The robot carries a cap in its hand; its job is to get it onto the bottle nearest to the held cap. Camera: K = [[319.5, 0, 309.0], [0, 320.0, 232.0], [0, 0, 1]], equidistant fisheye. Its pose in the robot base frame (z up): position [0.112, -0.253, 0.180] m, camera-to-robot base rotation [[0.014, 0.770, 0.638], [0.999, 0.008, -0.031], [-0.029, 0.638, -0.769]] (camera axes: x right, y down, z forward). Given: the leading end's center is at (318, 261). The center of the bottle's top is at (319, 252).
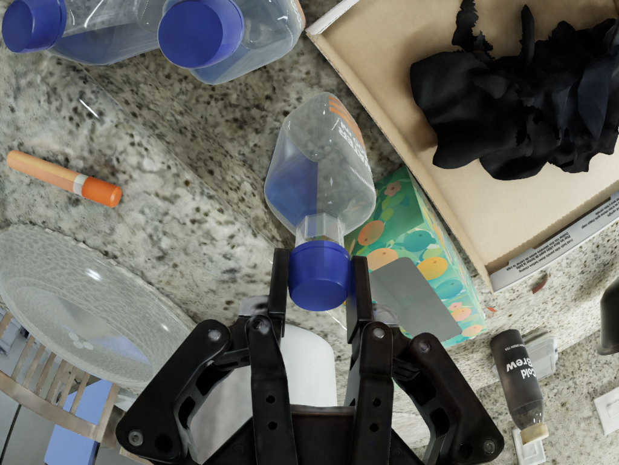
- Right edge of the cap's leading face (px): (350, 261)
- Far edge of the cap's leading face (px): (318, 281)
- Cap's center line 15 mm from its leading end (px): (319, 285)
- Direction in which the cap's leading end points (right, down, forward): [0.01, -0.68, 0.73]
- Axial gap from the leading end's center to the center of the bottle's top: 6.9 mm
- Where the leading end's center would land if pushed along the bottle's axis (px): (318, 251)

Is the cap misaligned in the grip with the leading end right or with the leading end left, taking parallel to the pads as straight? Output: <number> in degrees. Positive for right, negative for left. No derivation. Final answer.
-0.8

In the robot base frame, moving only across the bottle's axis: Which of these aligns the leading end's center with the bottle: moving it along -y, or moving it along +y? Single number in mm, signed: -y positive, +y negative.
-0.5

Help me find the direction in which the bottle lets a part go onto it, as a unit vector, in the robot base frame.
[0.00, 0.00, -1.00]

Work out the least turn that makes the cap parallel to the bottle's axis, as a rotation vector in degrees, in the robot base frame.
[1, -3, 0]

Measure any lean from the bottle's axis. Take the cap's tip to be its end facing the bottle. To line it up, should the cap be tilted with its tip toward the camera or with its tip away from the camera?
Tilt it 3.4° with its tip away from the camera.

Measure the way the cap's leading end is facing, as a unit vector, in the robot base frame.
[-0.06, -0.02, -1.00]
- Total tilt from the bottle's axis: 3.5 degrees
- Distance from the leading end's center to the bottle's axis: 0.5 mm
